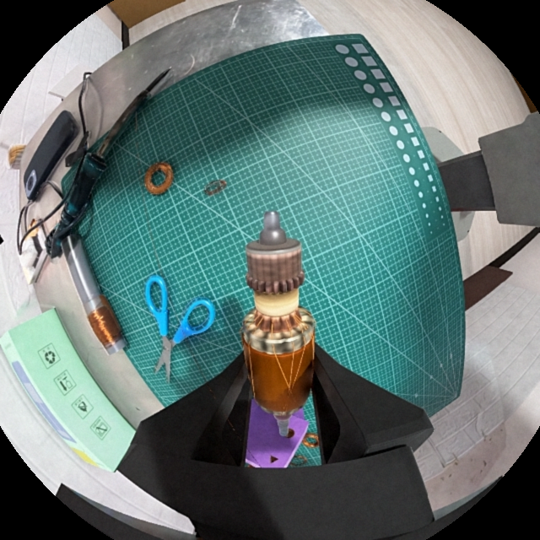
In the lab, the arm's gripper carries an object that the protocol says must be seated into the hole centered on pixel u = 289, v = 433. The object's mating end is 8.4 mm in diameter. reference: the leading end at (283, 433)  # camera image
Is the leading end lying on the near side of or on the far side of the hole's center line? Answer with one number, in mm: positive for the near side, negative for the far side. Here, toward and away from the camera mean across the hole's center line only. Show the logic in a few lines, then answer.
Leading end at (283, 433), hole at (289, 433)
Gap along the axis ≈ 34.7 mm
Pushed straight in, it lands at (283, 443)
Its miss has a component of 10.9 px to the near side
Scale that way ≈ 0.98 px/mm
Offset = 10.9 / 0.98 = 11.1 mm
=> 11.1
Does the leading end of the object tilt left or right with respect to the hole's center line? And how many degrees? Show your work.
Leading end at (283, 433)
50 mm back along its center line: (282, 398)
If it were straight, that would be at (283, 407)
The difference has a component of 1.8 px left
At about 1.74 px/mm, that's 1.8 / 1.74 = 1.0 mm
Its back end leans asin(1.0 / 50) = 1° that way, so its leading end points right
=> right, 1°
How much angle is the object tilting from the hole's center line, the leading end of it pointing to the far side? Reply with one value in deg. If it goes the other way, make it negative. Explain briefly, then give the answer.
Leading end at (283, 433)
50 mm back along its center line: (282, 398)
If it were straight, that would be at (283, 407)
The difference has a component of 9.6 px to the far side
At about 1.47 px/mm, that's 9.6 / 1.47 = 6.5 mm
Its back end leans asin(6.5 / 50) = 7° that way, so its leading end points to the near side
=> -7
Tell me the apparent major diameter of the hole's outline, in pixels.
10 px
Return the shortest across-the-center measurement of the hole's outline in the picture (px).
9 px
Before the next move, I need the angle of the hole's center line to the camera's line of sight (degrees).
18°
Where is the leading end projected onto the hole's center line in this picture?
(289, 420)
